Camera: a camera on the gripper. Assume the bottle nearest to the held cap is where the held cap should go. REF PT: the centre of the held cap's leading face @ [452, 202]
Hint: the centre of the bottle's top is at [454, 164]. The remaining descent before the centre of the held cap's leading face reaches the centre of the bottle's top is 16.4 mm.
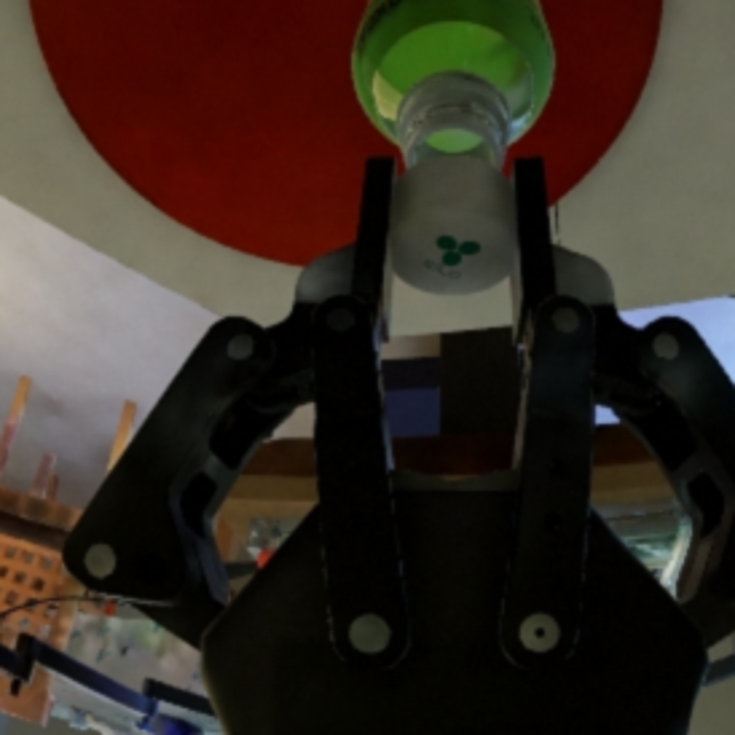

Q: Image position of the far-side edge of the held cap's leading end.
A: [453, 245]
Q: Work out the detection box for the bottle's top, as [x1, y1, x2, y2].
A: [405, 122, 501, 202]
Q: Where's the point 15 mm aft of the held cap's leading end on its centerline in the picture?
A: [453, 248]
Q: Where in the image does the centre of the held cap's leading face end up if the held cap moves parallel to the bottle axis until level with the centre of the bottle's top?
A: [452, 163]
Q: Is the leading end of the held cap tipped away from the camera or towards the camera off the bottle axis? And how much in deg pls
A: towards, 6 degrees
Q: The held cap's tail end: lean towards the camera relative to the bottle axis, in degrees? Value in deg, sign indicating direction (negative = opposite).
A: -6
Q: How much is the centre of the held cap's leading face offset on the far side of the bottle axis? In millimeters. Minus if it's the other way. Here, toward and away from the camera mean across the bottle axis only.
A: 0
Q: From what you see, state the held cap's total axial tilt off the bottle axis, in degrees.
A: 6 degrees
